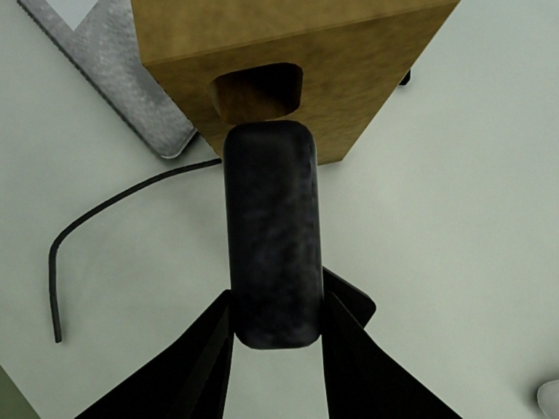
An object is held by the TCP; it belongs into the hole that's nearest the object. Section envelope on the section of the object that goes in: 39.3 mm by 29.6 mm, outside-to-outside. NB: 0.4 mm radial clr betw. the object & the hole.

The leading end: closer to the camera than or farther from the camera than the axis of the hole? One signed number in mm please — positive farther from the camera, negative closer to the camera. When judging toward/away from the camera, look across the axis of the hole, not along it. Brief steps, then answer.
Leading end at [269, 129], hole at [258, 99]
Gap along the axis ≈ 10.5 mm
Pushed straight in, it lands at [263, 100]
Its miss has a component of 2.3 px farther from the camera
Scale that way ≈ 1.28 px/mm
Offset = 2.3 / 1.28 = 1.8 mm
=> 1.8
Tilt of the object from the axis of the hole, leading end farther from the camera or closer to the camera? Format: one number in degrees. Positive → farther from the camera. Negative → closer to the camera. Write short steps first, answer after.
If it were straight, the object would be seen about 70° from end-on
It's seen about 78° from end-on
Its rear end leans 78 - 70 = 8° farther from the camera, so its leading end points closer to the camera
=> -8
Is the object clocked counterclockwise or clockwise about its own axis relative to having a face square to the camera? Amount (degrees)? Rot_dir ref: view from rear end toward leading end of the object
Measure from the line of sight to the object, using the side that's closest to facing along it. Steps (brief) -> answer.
Across its leading end, its midline runs from [239, 130] to [299, 127]
Square to the camera, that would run from [238, 130] to [299, 127]
So it's rolled about 2° counterclockwise
=> 2° counterclockwise
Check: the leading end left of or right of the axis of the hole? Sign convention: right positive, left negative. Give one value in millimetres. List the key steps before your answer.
Leading end at [269, 129], hole at [258, 99]
Gap along the axis ≈ 10.5 mm
Pushed straight in, it lands at [263, 100]
Its miss has a component of 4.7 px right
Scale that way ≈ 2.87 px/mm
Offset = 4.7 / 2.87 = 1.6 mm
=> 1.6
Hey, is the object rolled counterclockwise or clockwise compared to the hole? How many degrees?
1° counterclockwise
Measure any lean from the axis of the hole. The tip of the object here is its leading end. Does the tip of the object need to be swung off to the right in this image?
No.
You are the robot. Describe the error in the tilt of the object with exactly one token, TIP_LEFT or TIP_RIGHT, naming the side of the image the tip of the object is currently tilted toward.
TIP_RIGHT
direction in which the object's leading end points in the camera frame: [-0.05, -1.00, -0.04]
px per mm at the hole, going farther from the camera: 1.3
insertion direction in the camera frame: [-0.20, -0.98, 0.09]
